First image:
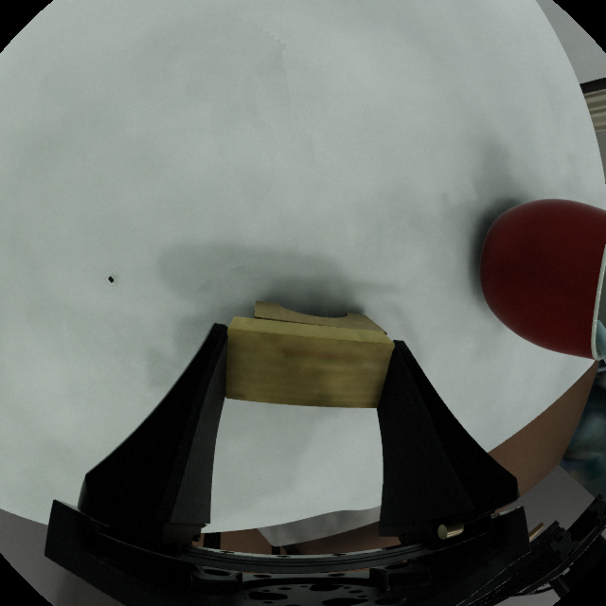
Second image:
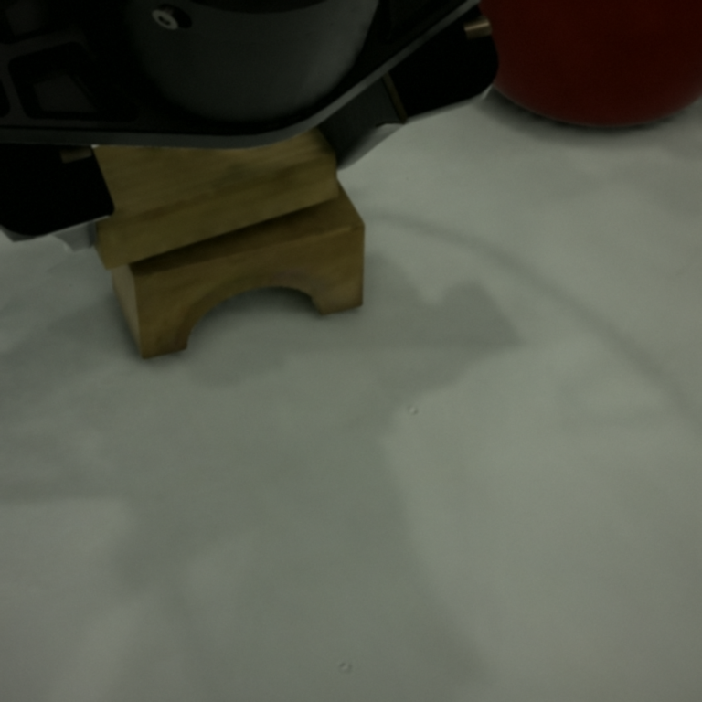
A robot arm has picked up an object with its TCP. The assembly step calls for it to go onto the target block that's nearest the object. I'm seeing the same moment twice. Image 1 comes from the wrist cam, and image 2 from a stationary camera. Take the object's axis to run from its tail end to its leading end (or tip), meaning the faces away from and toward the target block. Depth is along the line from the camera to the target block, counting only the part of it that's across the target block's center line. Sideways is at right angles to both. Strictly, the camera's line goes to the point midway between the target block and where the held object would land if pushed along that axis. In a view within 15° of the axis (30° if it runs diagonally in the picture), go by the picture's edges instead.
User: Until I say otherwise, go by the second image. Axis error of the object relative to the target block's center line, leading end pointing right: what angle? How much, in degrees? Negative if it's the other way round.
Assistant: 4

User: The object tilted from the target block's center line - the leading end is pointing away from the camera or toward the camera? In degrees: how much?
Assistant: away, 1°

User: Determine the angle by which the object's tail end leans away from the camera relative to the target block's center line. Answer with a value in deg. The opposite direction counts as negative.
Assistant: -1

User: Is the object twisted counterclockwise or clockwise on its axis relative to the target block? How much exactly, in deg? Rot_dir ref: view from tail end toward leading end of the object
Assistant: counterclockwise, 3°

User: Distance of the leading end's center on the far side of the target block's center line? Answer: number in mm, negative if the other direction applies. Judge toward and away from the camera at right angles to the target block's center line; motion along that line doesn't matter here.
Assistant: -0.2
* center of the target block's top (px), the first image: [318, 356]
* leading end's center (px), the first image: [306, 357]
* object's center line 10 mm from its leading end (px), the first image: [308, 368]
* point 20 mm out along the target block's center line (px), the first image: [329, 380]
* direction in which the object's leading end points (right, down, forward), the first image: [-0.08, -0.24, 0.97]
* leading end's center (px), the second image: [204, 199]
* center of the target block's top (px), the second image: [233, 214]
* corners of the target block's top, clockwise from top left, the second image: [101, 204], [326, 155], [367, 224], [133, 278]
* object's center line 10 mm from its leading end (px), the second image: [200, 168]
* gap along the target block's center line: 5.3 mm
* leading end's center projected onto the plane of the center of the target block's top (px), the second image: [205, 216]
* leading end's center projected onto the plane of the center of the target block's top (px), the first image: [304, 352]
